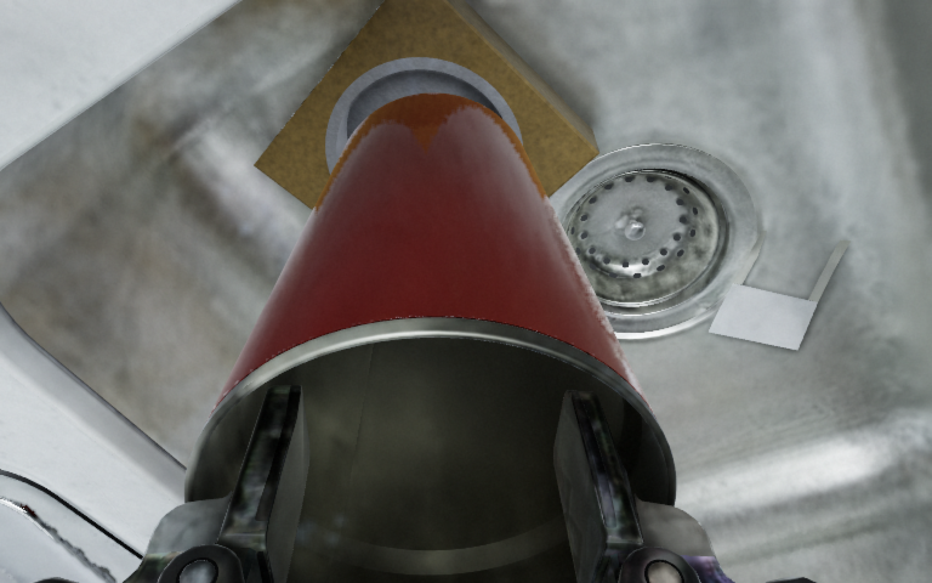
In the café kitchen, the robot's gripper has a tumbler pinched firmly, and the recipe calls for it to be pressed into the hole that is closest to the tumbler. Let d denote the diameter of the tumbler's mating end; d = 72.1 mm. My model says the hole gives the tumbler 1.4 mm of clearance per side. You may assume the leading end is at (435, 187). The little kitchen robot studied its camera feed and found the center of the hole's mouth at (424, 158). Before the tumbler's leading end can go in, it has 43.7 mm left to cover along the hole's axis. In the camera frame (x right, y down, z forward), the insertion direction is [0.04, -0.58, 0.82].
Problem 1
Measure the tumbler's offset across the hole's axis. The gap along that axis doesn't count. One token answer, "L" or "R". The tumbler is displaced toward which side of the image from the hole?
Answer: R
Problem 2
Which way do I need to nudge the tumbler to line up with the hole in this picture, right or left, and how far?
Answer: Left, 6 mm
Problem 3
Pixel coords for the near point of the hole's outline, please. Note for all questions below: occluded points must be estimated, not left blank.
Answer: (442, 72)
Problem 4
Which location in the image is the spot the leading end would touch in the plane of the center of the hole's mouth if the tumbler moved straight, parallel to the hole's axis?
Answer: (443, 140)
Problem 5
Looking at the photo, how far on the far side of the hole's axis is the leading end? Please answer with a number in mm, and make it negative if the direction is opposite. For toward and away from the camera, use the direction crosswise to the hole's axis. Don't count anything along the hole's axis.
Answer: -10
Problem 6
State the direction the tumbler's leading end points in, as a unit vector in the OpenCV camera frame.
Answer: [-0.04, -0.56, 0.83]
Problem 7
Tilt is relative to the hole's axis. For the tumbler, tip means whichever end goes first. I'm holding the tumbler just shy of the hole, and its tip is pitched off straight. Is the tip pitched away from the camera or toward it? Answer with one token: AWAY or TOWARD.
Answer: AWAY
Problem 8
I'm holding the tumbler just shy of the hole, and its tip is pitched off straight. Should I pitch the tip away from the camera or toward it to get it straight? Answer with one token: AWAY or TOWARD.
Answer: TOWARD
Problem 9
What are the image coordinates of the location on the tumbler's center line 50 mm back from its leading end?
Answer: (434, 258)
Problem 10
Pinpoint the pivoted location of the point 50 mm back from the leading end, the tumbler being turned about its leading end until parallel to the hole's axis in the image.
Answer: (420, 261)
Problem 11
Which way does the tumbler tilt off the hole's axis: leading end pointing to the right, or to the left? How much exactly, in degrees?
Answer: left, 4.5°
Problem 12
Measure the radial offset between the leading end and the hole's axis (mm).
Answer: 12 mm
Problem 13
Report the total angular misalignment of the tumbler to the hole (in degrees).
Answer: 5.0°
